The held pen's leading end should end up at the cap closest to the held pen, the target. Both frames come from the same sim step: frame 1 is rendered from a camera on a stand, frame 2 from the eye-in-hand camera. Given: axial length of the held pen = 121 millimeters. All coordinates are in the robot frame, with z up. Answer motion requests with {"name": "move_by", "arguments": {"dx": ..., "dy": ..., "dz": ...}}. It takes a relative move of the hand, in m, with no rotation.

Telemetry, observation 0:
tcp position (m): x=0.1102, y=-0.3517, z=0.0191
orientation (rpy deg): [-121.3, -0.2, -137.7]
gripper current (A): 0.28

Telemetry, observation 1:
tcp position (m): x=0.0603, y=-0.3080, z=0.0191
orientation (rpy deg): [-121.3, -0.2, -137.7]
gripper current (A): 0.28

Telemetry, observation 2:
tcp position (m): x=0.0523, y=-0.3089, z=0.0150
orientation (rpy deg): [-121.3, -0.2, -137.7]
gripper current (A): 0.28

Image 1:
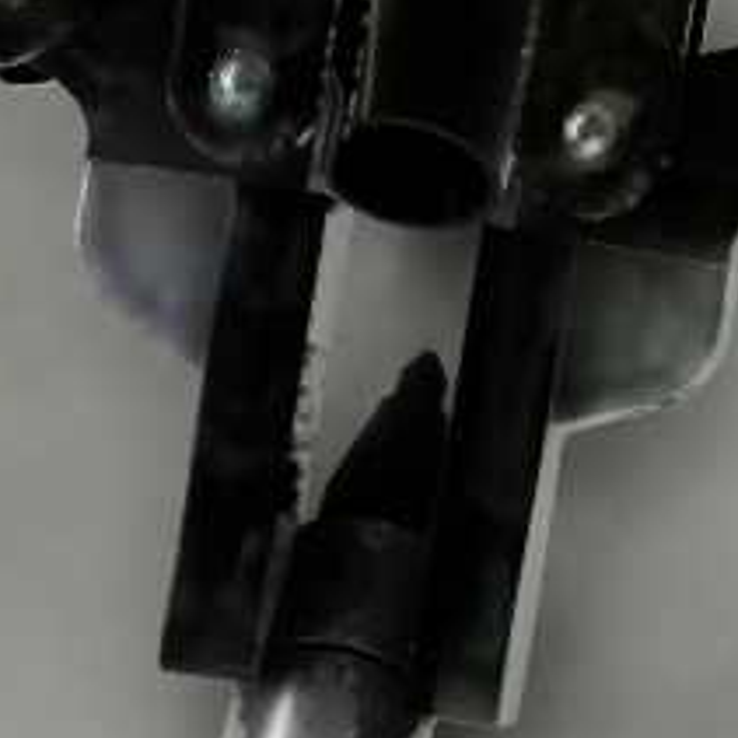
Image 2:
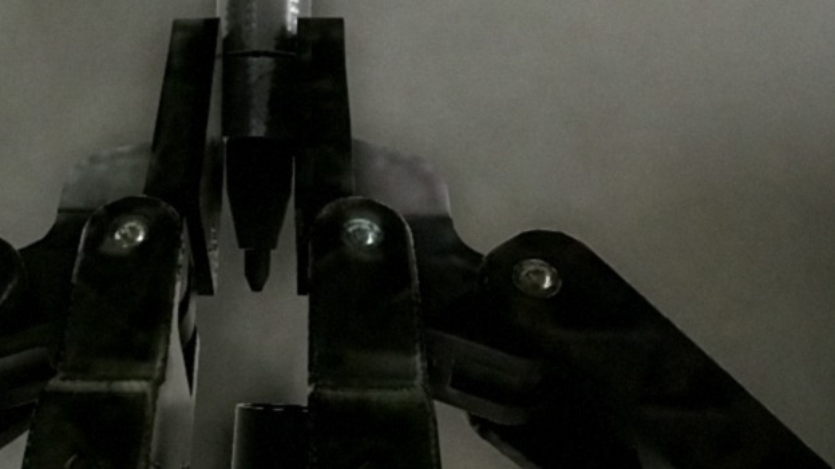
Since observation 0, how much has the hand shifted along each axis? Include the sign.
x=-0.0579, y=0.0428, z=-0.0041
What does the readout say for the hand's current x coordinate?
0.0523 m
